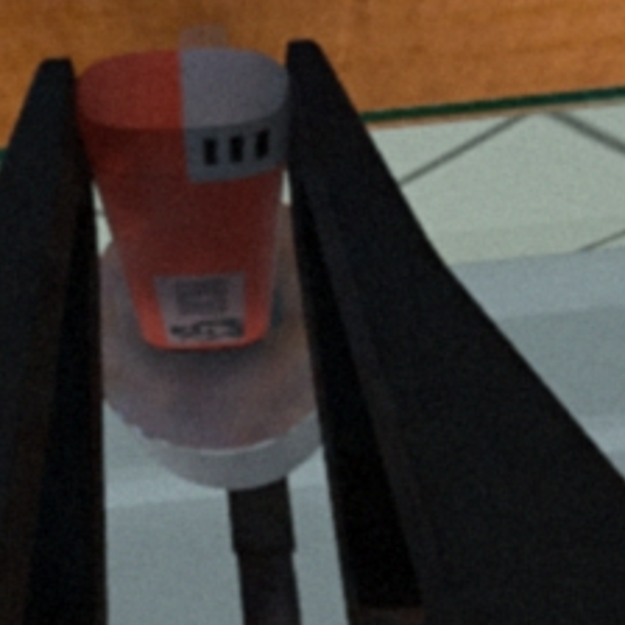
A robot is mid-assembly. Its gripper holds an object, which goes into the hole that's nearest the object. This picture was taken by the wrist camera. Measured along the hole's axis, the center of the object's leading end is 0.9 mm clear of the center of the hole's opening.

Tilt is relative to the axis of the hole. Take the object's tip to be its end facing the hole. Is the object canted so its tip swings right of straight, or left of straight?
Left

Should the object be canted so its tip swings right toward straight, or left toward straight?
Right

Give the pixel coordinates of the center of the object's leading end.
x=205, y=323

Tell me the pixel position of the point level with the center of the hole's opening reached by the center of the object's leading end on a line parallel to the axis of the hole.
x=205, y=324

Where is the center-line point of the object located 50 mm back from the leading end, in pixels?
x=194, y=209

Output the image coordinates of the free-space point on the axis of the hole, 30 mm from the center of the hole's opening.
x=204, y=251

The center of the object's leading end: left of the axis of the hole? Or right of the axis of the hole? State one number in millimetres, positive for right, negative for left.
-2.9

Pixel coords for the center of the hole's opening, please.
x=217, y=311

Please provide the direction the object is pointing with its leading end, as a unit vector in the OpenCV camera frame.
[-0.01, 0.44, 0.90]

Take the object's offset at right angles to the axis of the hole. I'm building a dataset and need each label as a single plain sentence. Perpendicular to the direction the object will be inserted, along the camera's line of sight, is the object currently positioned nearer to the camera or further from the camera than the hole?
It is positioned nearer to the camera.

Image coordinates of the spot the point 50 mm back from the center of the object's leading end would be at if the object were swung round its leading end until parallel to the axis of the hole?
x=174, y=212
